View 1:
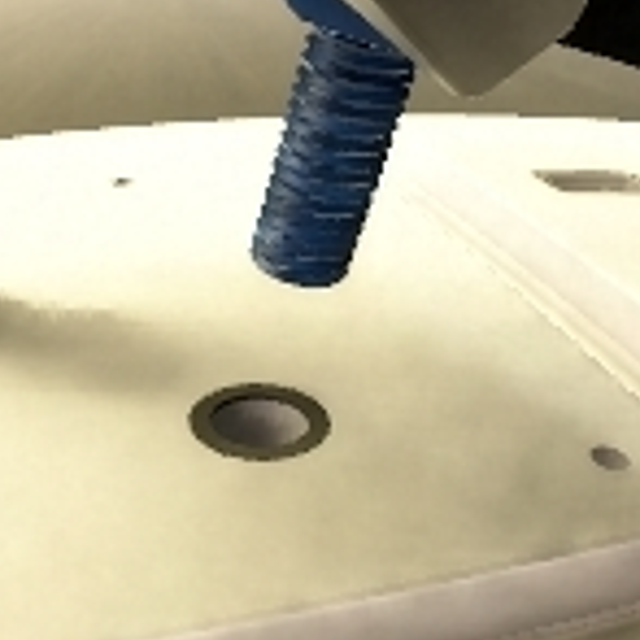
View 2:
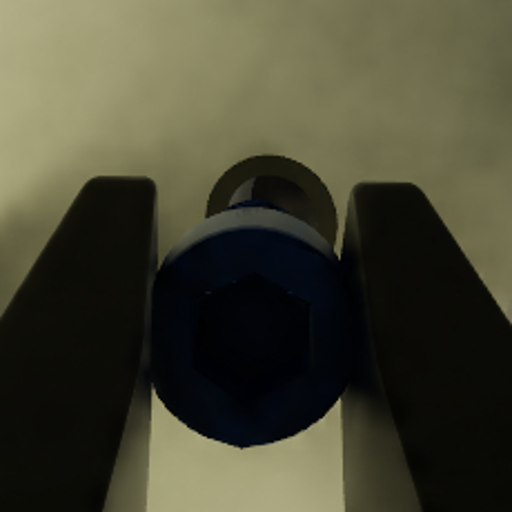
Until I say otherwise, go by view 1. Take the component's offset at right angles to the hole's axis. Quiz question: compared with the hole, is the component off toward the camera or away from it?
Toward it
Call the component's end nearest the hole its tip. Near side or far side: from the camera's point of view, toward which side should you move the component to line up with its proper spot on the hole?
Far side
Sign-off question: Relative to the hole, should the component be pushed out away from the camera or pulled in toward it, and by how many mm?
Out away from the camera, 0.9 mm
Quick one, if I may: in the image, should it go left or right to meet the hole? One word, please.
left
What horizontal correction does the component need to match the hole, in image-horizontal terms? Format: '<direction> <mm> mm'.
left 2.6 mm
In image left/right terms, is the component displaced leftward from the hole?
No
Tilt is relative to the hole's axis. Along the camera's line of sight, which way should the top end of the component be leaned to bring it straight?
Away from the camera
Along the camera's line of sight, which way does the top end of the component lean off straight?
Toward the camera
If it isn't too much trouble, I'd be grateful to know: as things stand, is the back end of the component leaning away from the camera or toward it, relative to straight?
Toward
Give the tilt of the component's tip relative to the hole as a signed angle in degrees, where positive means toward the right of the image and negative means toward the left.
-12°
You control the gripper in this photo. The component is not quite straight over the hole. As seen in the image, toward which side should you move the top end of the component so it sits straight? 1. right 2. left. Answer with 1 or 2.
2
